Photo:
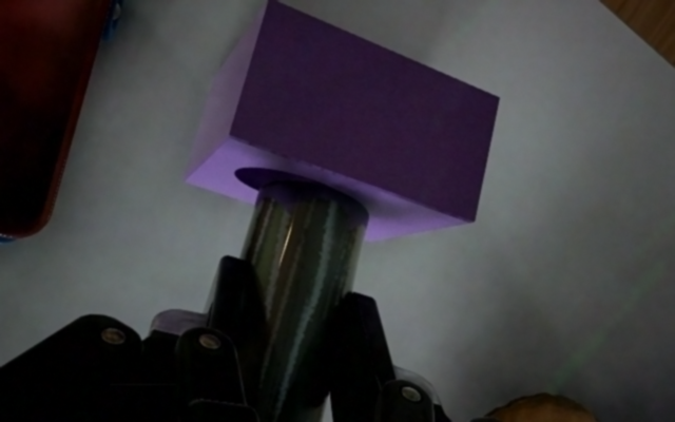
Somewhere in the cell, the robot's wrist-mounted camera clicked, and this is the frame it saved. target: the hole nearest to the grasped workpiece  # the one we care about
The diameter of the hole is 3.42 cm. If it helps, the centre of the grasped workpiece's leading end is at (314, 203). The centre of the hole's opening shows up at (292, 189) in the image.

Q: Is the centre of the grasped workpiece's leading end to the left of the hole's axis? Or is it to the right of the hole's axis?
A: right
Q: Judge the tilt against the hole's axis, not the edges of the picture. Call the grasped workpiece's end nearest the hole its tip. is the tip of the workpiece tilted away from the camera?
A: yes
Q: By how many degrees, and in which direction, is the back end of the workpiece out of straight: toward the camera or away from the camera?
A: 7.3°, toward the camera
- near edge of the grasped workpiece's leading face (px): (320, 183)
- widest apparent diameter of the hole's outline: 119 px
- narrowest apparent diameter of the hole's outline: 28 px
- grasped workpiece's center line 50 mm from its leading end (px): (269, 377)
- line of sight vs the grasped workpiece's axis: 69.9°
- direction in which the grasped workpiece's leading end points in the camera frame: [0.23, -0.91, 0.34]
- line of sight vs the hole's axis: 76.5°
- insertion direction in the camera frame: [0.24, -0.95, 0.22]
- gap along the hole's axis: 2.7 mm
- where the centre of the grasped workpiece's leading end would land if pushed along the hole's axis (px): (316, 194)
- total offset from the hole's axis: 7.3 mm
